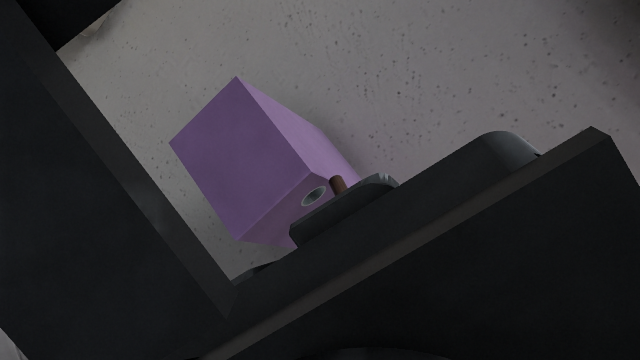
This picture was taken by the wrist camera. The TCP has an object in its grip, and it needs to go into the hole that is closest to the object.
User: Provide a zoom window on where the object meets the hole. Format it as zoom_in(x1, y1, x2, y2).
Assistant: zoom_in(290, 130, 390, 230)
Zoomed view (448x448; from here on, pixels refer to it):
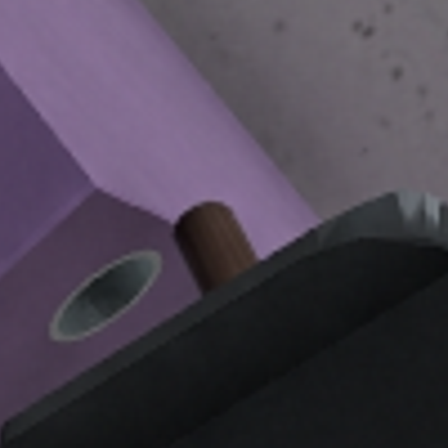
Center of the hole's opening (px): (106, 296)
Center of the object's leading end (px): (198, 216)
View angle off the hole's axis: 69.3 degrees
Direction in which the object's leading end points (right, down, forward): [-0.39, -0.78, 0.49]
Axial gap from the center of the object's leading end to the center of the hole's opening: 2 mm
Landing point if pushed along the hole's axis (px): (181, 195)
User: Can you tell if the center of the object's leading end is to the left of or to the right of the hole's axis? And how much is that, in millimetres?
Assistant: 9 mm right
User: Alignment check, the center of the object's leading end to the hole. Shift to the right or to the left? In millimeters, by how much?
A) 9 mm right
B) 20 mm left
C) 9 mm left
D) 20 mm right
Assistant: C
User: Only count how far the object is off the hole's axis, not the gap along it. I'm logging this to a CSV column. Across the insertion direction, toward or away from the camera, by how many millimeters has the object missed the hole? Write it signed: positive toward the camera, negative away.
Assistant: 7
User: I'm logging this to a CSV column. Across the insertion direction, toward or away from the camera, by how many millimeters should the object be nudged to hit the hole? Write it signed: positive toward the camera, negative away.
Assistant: -7
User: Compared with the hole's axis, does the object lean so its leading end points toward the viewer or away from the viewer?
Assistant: Away
